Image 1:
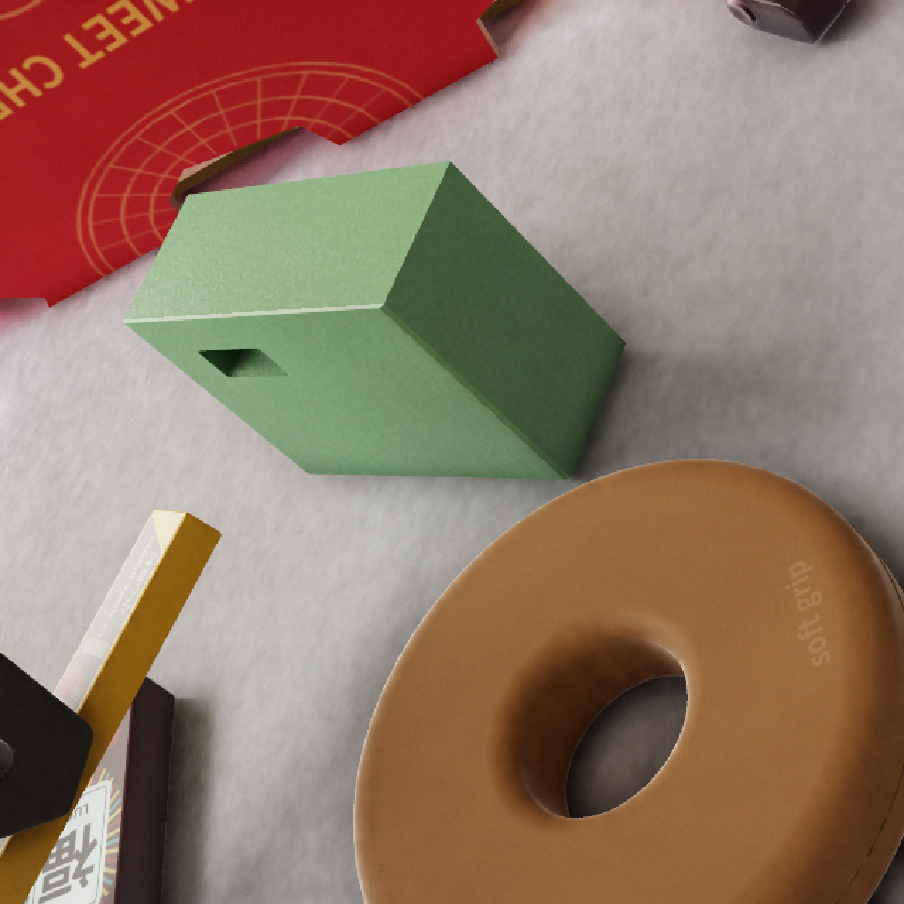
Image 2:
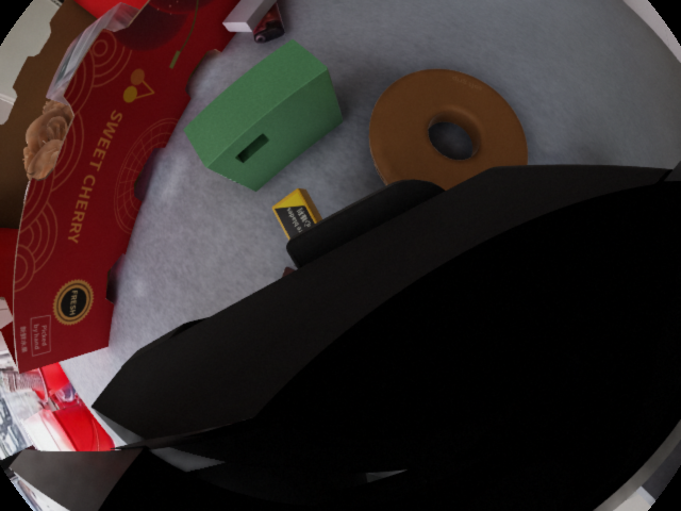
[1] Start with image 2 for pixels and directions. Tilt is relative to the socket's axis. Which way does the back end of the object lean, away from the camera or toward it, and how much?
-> Away from the camera, 4 degrees.

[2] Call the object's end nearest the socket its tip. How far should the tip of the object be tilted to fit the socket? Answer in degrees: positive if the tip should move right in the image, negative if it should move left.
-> -8°

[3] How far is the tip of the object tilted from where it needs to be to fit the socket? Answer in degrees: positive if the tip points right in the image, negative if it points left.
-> +8°

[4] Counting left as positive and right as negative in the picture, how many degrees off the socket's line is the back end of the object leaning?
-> 8°

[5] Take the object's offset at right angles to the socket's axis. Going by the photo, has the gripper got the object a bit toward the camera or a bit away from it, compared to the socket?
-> A bit away from the camera, 4.7 mm.

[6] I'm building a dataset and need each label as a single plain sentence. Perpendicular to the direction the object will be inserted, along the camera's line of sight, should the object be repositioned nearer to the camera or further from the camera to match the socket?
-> It should be repositioned nearer to the camera.

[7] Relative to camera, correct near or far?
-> Near
